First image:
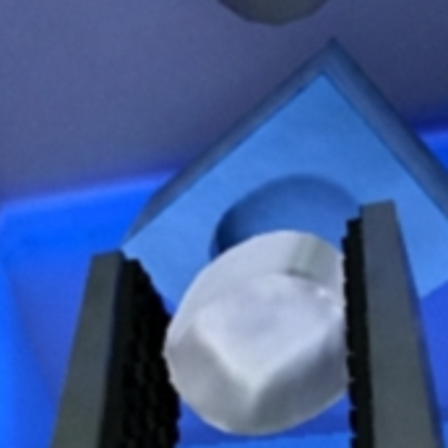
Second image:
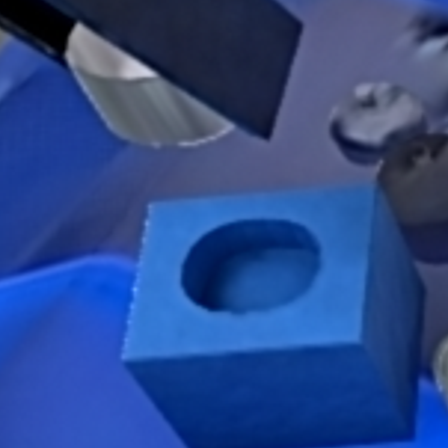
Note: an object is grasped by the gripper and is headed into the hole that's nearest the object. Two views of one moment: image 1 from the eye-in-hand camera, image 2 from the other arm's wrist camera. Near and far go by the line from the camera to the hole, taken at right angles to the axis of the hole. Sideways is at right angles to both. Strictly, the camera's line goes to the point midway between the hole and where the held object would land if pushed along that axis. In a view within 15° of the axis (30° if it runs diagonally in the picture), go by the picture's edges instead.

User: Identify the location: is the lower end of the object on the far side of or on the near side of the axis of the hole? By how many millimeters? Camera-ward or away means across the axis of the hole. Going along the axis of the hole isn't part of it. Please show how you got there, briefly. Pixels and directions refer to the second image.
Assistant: The second image: leading end at (183, 102), hole at (251, 265)
The first image: leading end at (275, 312), hole at (290, 249)
Let g be the gap along the axis, d the offset away from the second image's camera, and s the offset to the right in the second image
s ≈ 4.6 mm
In the second image it looks 29.1 mm out along the axis: 0.77 g + 0.64 d - 0.01 s = 29.1
In the first image it looks 0.2 mm across the axis (right is positive): -0.99 d + 0.12 s = 0.2
Solving: g = 37.6 mm, d = 0.4 mm
Answer: 0.4 mm to the far side
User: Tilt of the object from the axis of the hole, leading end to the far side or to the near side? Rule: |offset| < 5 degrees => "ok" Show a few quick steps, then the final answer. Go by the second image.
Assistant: Leading end at (183, 102)
10 mm back along its center line: (155, 54)
If it were straight, that would be at (156, 54)
The difference has a component of 0.5 px to the far side
At about 3.76 px/mm, that's 0.5 / 3.76 = 0.1 mm
Its back end leans asin(0.1 / 10) = 1° that way, so its leading end points to the near side
Answer: ok
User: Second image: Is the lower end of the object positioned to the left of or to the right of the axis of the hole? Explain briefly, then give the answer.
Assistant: Leading end at (183, 102), hole at (251, 265)
Gap along the axis ≈ 37.7 mm
Pushed straight in, it lands at (270, 254)
Its miss has a component of 21.8 px right
Scale that way ≈ 4.77 px/mm
Offset = 21.8 / 4.77 = 4.6 mm
Answer: Right
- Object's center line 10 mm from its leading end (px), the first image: (266, 341)
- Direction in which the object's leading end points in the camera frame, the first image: [0.13, -0.43, 0.89]
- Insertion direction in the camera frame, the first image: [0.12, -0.43, 0.90]
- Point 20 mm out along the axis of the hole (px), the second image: (206, 189)
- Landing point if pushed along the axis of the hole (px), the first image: (297, 226)
